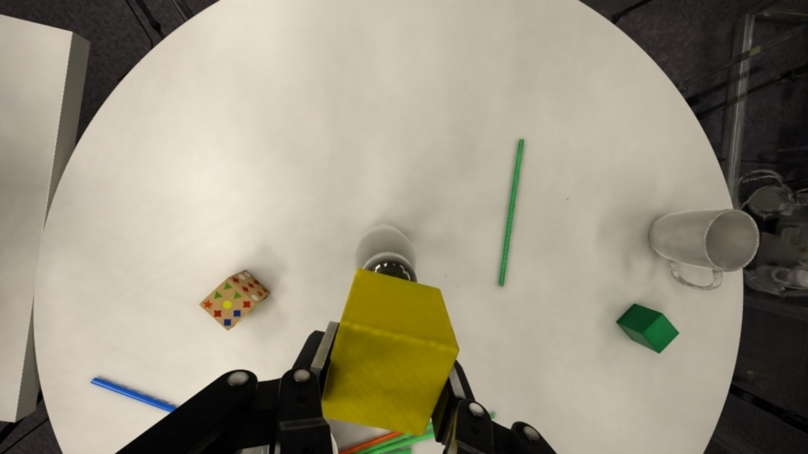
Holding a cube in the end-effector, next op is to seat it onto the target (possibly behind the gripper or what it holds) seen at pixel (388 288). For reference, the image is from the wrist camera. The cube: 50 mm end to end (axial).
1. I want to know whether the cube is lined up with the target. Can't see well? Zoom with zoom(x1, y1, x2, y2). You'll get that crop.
zoom(290, 220, 510, 440)
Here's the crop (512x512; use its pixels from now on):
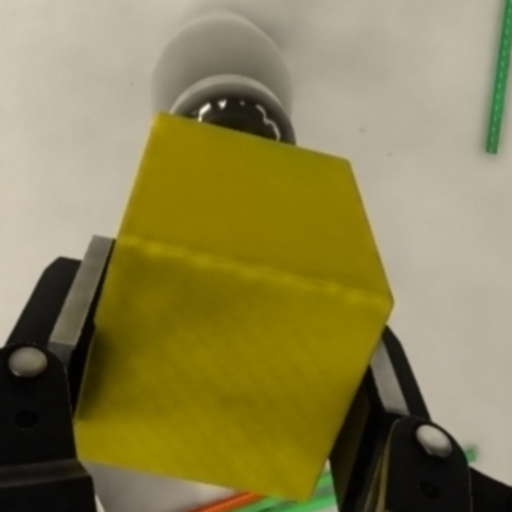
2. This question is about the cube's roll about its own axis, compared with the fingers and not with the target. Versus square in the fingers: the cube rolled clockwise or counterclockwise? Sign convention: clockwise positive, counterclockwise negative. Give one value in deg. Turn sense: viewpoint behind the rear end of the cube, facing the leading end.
1.7
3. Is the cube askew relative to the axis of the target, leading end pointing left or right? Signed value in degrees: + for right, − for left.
4.9
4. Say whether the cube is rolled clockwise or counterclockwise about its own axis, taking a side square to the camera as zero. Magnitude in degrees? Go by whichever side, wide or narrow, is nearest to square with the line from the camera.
13.7° clockwise
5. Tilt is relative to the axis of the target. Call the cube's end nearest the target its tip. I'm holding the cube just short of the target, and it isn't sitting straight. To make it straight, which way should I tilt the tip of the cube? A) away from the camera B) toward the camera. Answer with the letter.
A
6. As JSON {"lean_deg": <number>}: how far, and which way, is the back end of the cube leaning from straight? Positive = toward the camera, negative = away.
{"lean_deg": -12.8}
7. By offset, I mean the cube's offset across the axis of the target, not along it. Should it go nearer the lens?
Yes
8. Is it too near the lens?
No
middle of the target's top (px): (230, 158)
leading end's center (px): (228, 217)
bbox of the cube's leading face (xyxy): [111, 107, 351, 315]
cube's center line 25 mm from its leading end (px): (225, 285)
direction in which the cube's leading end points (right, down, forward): [-0.03, -0.28, 0.96]
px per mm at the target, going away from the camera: 3.3
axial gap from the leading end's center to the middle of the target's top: 30 mm
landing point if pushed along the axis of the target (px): (225, 180)
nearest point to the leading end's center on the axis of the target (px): (234, 190)
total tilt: 13.6°
